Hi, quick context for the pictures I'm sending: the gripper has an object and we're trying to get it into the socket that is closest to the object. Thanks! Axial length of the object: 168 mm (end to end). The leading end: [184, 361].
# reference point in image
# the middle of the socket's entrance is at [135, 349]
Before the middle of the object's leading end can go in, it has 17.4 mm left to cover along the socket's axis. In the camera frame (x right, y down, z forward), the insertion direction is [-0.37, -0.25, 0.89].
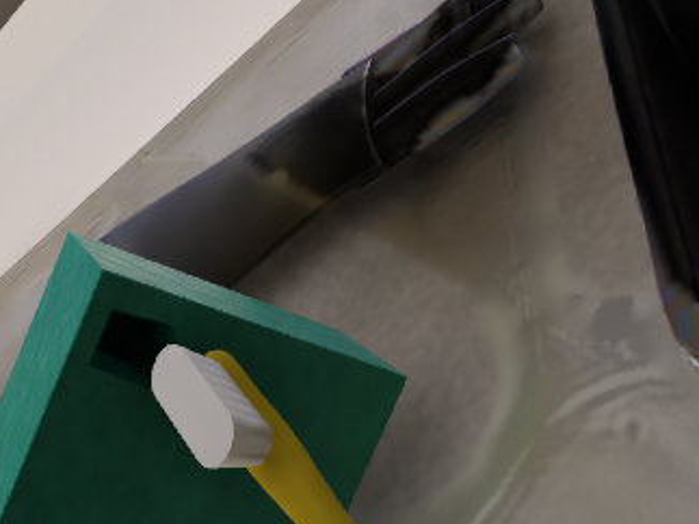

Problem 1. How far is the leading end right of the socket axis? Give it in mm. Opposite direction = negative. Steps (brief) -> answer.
Leading end at [184, 361], socket at [135, 349]
Gap along the axis ≈ 17.4 mm
Pushed straight in, it lands at [160, 333]
Its miss has a component of 25.3 px right
Scale that way ≈ 4.73 px/mm
Offset = 25.3 / 4.73 = 5.3 mm
So: 5.3

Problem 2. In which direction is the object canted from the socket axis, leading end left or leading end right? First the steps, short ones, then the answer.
Leading end at [184, 361]
30 mm back along its center line: [257, 459]
If it were straight, that would be at [237, 420]
The difference has a component of 23.3 px right
At about 5.73 px/mm, that's 23.3 / 5.73 = 4.1 mm
Its back end leans asin(4.1 / 30) = 8° that way, so its leading end points left
So: Left

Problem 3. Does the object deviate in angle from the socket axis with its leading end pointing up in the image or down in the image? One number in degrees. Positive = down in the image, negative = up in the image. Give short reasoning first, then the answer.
Leading end at [184, 361]
30 mm back along its center line: [257, 459]
If it were straight, that would be at [237, 420]
The difference has a component of 46.3 px down in the image
At about 5.52 px/mm, that's 46.3 / 5.52 = 8.4 mm
Its back end leans asin(8.4 / 30) = 16° that way, so its leading end points up in the image
So: -16

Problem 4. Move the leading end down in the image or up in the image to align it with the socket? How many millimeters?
Down, 2.6 mm

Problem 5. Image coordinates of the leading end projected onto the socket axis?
[157, 377]
